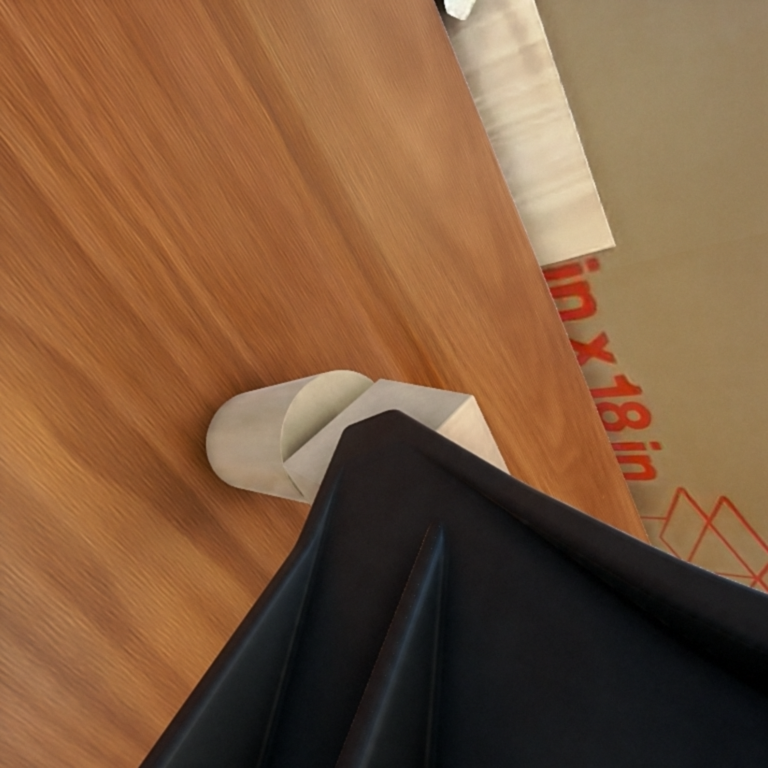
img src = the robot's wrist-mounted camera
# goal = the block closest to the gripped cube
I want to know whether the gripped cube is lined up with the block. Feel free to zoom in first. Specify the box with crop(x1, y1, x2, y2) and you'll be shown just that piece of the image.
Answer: crop(160, 330, 490, 660)
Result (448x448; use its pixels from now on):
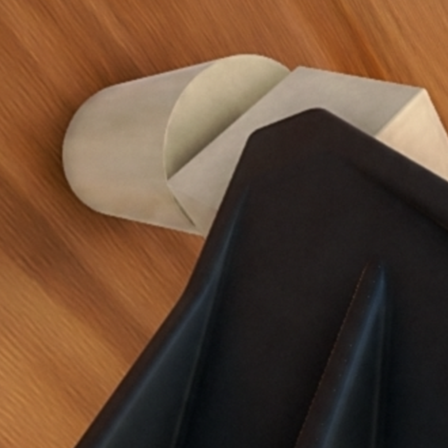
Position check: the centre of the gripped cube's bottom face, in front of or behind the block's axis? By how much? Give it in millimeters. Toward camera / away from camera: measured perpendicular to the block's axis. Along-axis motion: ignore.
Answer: behind, 2 mm
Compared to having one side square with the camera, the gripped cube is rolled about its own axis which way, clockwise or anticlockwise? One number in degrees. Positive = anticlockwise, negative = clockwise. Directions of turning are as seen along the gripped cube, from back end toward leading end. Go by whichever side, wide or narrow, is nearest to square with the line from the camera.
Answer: -28
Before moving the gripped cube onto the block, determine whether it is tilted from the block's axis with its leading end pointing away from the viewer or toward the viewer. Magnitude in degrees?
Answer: away, 1°
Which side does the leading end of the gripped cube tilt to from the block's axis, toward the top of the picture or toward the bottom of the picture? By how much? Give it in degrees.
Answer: up, 5°
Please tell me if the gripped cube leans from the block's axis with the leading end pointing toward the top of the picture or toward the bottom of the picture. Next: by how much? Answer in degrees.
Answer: up, 5°
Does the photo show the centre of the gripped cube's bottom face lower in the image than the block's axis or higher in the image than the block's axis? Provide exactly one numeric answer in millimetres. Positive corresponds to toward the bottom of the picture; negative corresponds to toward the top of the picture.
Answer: 6
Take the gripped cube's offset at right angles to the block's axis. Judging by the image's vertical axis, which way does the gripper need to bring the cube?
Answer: Up
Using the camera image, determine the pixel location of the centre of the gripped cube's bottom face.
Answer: [278, 190]
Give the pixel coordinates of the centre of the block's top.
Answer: [248, 148]
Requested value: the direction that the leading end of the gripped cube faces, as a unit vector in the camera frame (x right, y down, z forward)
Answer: [-0.60, -0.13, 0.79]
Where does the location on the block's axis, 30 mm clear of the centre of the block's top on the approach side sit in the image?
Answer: [374, 174]
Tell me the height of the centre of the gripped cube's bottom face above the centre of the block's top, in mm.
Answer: 7 mm
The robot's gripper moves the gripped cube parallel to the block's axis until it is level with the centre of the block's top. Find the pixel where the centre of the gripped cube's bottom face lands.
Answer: [251, 183]
